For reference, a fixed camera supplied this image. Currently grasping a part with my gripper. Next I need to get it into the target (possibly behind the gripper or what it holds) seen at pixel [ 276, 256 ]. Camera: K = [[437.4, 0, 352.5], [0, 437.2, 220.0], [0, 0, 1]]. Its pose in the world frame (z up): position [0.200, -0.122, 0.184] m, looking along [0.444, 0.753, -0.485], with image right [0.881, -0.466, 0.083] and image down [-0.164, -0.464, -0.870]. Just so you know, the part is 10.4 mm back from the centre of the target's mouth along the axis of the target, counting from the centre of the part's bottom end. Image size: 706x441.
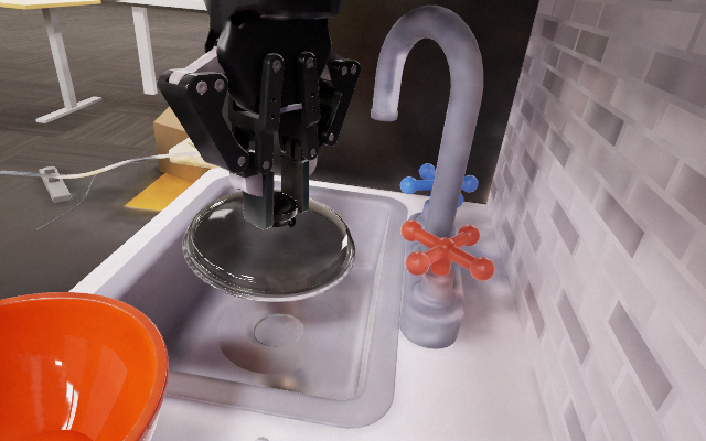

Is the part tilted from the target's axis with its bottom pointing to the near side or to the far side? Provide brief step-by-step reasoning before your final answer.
If it were straight, the part would be seen about 58° from end-on
It's seen about 53° from end-on
Its back end leans 58 - 53 = 5° to the near side, so its bottom points to the far side
=> Far side

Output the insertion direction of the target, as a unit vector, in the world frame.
[0.00, 0.00, -1.00]

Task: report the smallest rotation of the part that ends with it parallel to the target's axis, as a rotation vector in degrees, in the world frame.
[-6, -3, 0]

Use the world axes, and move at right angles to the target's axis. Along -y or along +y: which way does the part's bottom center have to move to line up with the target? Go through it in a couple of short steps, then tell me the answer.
Move right ≈ 2.8 mm, along [0.95, -0.32, 0.00]
Move to the far side ≈ -1.3 mm, along [0.32, 0.95, 0.00]
y: 2.8 × -0.32 + -1.3 × 0.95 = -2.1 mm
=> -y

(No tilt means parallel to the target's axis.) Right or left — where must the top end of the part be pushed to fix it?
It must be pushed to the left.

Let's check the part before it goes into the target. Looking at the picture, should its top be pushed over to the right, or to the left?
Left

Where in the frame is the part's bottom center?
(272, 243)

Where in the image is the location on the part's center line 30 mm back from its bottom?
(275, 208)

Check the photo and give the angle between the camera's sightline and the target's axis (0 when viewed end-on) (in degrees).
56 degrees

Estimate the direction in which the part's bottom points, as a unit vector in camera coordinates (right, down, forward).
[-0.17, 0.83, 0.54]

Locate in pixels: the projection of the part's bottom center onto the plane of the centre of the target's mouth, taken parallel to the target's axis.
(272, 255)
